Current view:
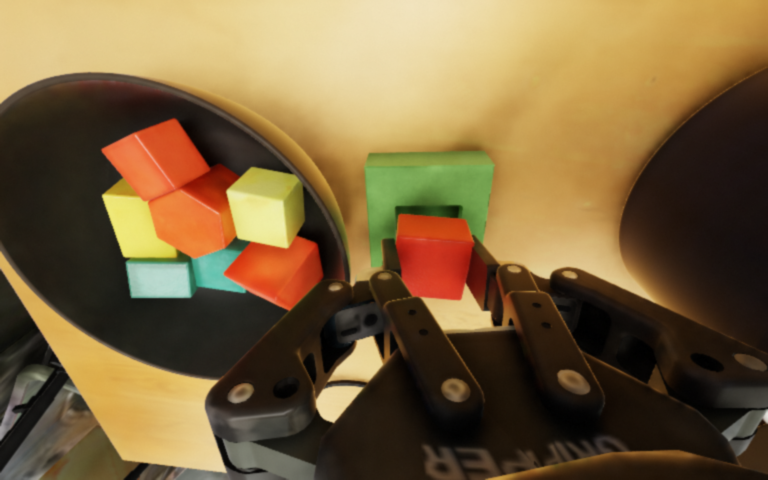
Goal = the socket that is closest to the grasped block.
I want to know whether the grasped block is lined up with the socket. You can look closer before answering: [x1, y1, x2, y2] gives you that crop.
[370, 160, 490, 280]
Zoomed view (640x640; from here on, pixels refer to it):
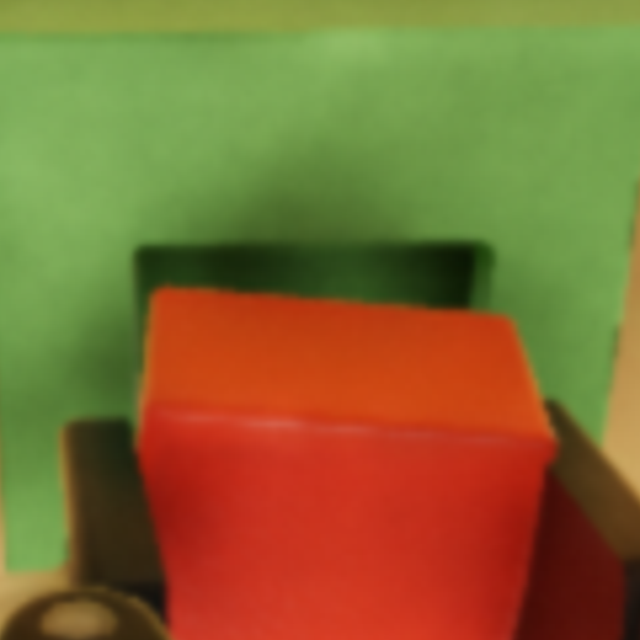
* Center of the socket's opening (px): x=306, y=395
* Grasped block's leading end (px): x=310, y=450
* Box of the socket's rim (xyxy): [131, 241, 496, 534]
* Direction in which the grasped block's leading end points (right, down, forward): [0.07, -0.49, 0.87]
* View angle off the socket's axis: 30°
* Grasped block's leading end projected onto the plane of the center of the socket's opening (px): x=305, y=407
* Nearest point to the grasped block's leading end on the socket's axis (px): x=311, y=437
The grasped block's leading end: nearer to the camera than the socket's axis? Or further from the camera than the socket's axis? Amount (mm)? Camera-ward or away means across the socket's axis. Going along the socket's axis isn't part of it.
Further, 2 mm
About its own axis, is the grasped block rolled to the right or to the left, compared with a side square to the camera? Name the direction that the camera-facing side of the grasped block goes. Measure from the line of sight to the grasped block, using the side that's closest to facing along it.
Right
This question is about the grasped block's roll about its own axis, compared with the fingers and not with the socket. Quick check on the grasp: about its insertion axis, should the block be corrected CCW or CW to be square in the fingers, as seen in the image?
CCW
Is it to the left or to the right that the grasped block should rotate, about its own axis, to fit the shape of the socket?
Left
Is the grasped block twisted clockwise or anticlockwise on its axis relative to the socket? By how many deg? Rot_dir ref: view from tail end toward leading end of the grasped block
Clockwise, 5°
